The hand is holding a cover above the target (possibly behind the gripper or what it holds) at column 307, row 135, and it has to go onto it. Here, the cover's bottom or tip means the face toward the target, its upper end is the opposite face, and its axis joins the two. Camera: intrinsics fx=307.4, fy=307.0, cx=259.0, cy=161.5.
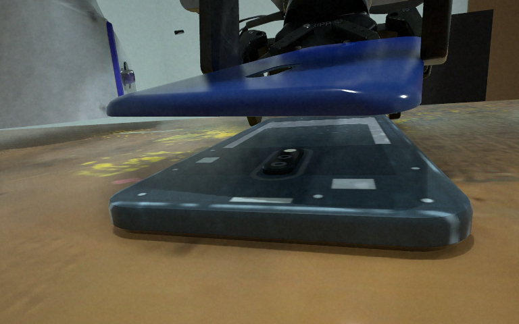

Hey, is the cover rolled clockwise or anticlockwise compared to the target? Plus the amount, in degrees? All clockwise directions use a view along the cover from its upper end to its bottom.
clockwise, 11°
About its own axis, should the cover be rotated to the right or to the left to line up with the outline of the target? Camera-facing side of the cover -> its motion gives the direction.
right
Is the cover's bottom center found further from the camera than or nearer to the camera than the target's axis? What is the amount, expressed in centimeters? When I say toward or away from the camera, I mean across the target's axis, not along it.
Can't tell exactly from this view: probably between 0.40 cm nearer and 0.80 cm further. I'd look again from closer, or from another side.
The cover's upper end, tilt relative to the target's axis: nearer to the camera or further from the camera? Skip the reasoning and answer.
nearer
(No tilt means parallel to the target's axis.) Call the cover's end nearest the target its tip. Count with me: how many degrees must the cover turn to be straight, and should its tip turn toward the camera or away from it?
8 degrees, toward the camera.
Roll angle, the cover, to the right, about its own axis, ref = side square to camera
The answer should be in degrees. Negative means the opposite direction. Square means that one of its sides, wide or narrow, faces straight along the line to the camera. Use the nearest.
-16
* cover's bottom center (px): [321, 65]
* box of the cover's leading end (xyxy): [92, 42, 425, 117]
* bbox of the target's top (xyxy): [83, 111, 498, 219]
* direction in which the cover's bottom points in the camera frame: [0.12, 0.92, 0.37]
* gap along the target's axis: 2.95 cm
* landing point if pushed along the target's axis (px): [323, 133]
